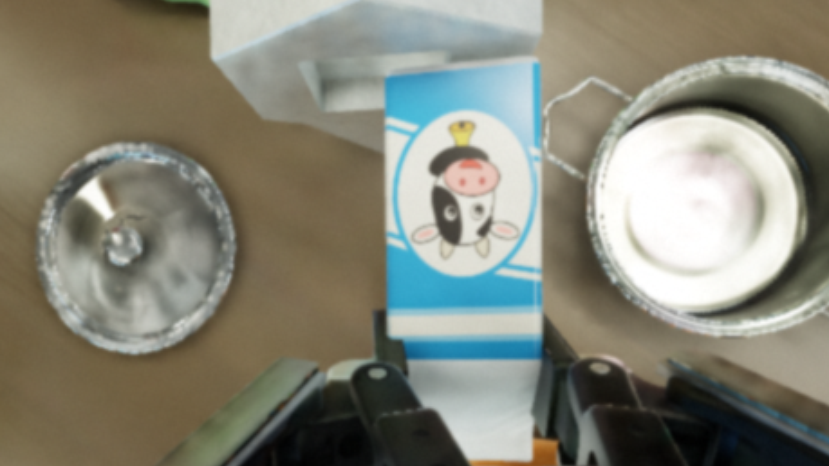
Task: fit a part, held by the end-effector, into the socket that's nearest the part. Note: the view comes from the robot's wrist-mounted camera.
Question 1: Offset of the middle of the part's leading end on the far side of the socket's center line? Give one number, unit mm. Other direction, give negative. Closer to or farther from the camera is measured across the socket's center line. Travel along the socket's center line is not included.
-1.0

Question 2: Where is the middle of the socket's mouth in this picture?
x=377, y=85

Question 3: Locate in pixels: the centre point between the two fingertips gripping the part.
x=452, y=335

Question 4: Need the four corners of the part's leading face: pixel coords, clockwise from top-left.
x=384, y=66, x=539, y=51, x=522, y=106, x=399, y=116

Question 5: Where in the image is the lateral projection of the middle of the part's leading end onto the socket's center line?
x=377, y=95

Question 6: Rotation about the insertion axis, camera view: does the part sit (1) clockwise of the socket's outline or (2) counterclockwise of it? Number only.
2

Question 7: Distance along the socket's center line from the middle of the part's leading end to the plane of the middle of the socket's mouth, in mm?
2.8 mm

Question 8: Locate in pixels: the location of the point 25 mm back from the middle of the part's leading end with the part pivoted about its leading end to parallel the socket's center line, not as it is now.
x=461, y=176

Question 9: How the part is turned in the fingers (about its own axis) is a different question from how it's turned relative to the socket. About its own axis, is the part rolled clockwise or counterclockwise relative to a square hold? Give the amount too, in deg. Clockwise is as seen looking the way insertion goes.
10° counterclockwise

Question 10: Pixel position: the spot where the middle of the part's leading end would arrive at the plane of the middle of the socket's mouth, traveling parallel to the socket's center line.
x=459, y=78

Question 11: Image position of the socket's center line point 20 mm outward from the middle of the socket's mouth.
x=378, y=153

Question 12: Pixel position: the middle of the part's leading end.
x=459, y=88
